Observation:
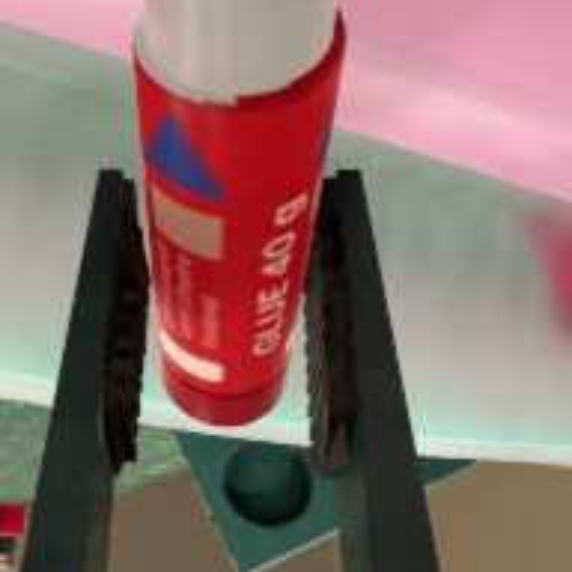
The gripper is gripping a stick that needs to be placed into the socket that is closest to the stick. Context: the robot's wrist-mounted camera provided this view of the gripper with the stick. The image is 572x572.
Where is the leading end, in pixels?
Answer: (222, 370)
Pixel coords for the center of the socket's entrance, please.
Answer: (266, 479)
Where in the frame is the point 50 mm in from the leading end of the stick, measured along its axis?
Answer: (214, 223)
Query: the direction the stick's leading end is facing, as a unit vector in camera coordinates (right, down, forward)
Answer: [0.11, 0.55, 0.83]
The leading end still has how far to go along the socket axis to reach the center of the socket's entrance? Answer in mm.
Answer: Hard to tell when looking along the axis: about 93 to 122 mm. A look from the side would help.
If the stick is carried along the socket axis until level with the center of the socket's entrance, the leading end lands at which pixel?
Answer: (235, 465)
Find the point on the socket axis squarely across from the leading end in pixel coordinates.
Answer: (270, 390)
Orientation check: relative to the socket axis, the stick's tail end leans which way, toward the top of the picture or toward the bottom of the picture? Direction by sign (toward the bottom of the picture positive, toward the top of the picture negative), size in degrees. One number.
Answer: -12
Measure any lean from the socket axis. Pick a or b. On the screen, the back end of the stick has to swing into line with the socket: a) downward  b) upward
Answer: a
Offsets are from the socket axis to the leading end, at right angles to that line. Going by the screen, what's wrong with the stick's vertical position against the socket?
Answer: It's high
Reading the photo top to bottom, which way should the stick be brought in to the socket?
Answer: Toward the bottom
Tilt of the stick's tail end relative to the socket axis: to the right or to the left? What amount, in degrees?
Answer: right, 1°
